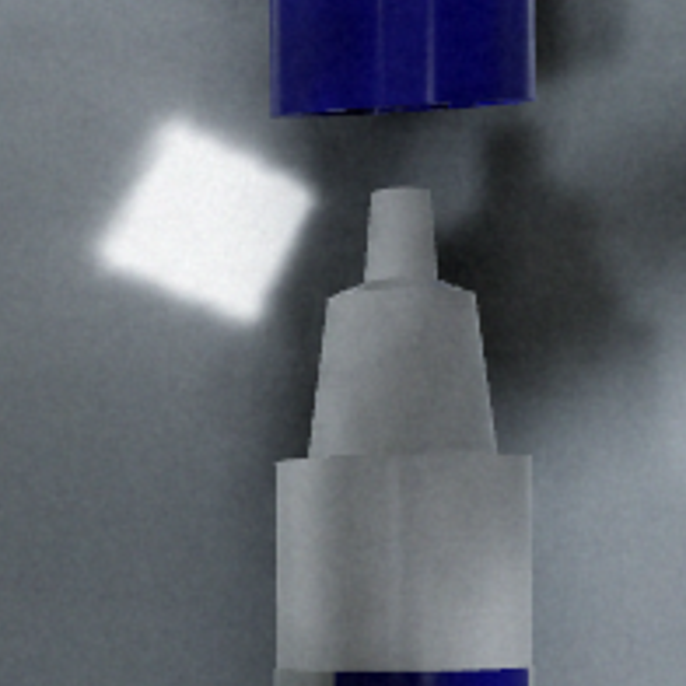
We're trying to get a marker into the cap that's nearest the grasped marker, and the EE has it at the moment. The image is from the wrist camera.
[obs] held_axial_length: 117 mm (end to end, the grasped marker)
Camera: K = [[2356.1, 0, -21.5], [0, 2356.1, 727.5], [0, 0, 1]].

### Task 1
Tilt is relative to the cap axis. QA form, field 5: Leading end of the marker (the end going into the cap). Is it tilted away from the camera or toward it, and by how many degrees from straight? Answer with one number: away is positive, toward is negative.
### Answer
9°
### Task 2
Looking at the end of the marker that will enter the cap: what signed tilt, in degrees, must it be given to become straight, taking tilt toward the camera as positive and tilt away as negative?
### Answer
9°
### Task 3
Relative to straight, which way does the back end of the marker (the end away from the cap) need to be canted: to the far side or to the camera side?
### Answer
Far side
